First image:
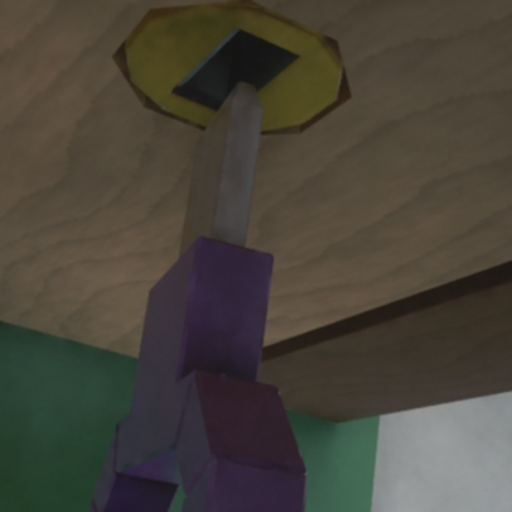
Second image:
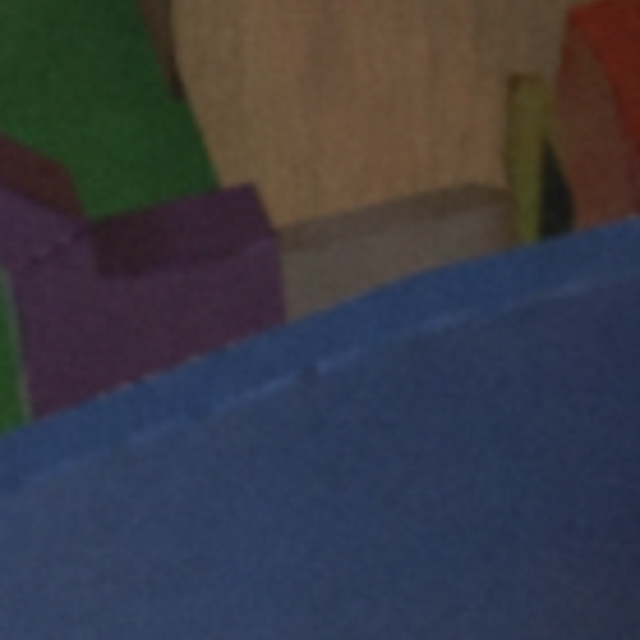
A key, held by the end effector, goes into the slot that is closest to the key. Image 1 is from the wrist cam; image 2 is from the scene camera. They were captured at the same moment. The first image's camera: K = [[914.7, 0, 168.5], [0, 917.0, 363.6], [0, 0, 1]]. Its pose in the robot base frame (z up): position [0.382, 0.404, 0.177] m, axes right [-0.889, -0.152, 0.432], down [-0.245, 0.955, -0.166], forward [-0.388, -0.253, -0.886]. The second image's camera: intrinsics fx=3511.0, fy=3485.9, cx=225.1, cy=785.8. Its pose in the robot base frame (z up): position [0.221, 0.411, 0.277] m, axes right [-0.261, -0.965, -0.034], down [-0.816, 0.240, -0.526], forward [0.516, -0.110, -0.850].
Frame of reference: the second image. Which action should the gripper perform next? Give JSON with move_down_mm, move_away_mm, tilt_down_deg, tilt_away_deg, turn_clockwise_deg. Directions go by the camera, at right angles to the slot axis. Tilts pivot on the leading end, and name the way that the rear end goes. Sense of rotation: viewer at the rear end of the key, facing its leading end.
{"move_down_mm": -0.3, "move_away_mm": 0.3, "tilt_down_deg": 0, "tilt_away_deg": 1, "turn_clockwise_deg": 11}
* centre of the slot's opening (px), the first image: [231, 75]
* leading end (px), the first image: [232, 103]
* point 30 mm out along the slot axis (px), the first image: [175, 422]
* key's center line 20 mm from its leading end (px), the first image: [198, 329]
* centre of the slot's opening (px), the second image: [554, 227]
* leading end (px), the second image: [517, 242]
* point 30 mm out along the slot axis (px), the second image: [73, 344]
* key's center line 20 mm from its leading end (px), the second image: [197, 317]
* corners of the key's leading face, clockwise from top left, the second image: [510, 176], [523, 200], [525, 307], [513, 283]
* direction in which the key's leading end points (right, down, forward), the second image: [0.96, -0.24, 0.11]
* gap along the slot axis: 2.5 mm
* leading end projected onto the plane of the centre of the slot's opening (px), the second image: [556, 233]
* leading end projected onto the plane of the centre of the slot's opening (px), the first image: [236, 77]
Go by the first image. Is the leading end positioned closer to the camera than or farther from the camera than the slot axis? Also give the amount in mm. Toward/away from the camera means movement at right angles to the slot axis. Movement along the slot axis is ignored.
0.2 mm farther
